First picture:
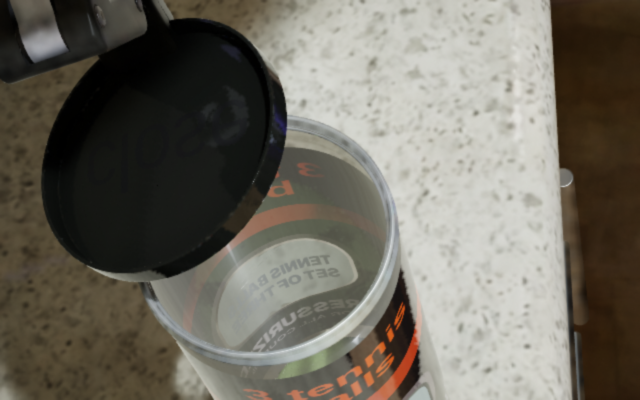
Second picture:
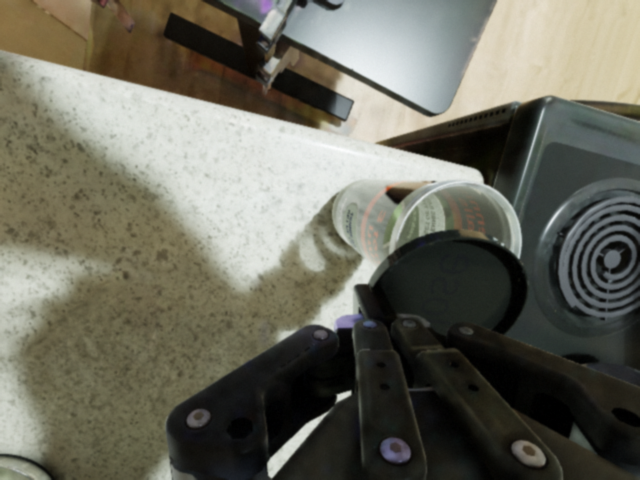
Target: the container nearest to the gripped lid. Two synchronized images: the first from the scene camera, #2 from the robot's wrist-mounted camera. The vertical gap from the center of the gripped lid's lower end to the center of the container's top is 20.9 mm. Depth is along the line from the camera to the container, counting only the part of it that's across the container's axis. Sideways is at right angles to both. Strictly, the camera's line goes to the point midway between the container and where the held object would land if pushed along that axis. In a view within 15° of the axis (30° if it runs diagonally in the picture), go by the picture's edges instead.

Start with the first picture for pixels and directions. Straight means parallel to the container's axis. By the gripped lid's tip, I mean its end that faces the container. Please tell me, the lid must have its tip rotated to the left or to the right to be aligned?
To the left.
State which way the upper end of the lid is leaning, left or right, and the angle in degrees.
Left, 18 degrees
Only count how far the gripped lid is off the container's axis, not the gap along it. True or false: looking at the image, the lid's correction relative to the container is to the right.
True
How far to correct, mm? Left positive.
-13.4 mm
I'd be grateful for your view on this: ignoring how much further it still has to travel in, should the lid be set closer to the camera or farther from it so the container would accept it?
closer
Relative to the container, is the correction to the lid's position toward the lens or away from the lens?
Toward the lens
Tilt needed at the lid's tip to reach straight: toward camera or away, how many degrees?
Away, 10°
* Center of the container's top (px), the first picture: (261, 231)
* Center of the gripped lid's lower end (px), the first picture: (169, 154)
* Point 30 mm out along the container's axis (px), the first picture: (240, 186)
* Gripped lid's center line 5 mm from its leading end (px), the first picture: (159, 146)
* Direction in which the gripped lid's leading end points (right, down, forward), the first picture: [0.49, 0.38, 0.78]
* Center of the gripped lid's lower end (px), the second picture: (440, 297)
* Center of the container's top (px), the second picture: (459, 250)
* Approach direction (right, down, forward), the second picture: [-0.14, -0.18, 0.97]
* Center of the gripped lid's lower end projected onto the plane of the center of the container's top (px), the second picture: (422, 284)
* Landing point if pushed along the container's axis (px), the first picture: (186, 185)
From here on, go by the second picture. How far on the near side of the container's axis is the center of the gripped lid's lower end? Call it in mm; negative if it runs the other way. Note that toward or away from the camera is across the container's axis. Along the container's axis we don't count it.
9.2
